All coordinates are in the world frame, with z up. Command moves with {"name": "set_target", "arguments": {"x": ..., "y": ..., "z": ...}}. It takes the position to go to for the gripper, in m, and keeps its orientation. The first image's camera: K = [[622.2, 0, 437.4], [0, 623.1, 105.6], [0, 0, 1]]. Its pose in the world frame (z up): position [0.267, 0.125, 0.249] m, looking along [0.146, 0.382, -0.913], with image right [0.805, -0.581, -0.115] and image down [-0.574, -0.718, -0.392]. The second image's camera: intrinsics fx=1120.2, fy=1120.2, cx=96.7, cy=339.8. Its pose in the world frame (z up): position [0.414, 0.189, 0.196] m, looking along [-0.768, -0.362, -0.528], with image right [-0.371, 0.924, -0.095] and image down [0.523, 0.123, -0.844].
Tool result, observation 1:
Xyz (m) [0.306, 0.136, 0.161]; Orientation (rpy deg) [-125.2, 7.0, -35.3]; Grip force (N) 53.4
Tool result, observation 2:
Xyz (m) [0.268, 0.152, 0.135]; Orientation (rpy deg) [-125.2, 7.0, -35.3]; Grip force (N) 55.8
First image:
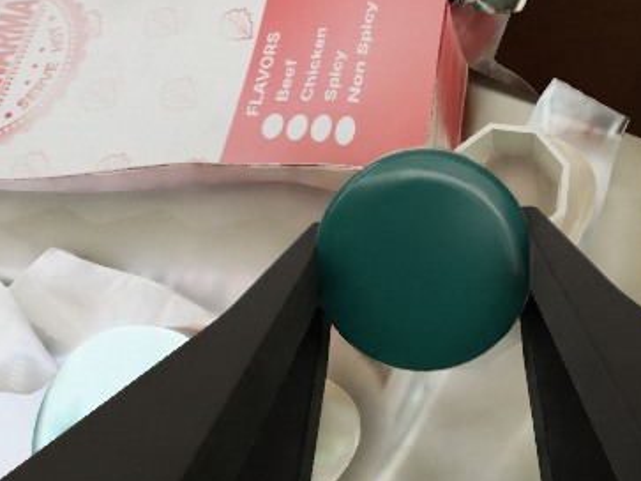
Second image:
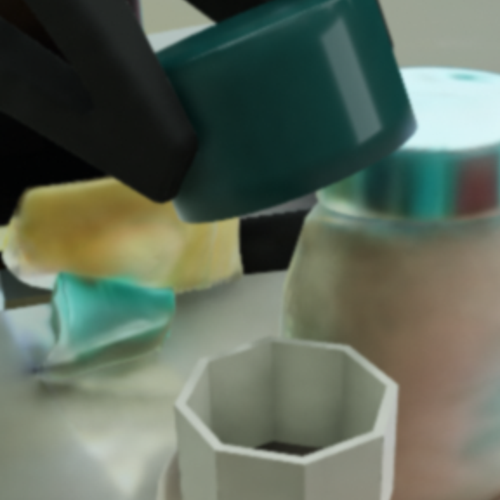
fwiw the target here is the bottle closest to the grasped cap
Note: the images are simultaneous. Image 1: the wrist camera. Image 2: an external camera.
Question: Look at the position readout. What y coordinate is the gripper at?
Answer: 0.152

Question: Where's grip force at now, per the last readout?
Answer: 55.8 N

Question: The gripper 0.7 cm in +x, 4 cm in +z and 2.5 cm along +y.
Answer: {"name": "set_target", "arguments": {"x": 0.275, "y": 0.177, "z": 0.175}}
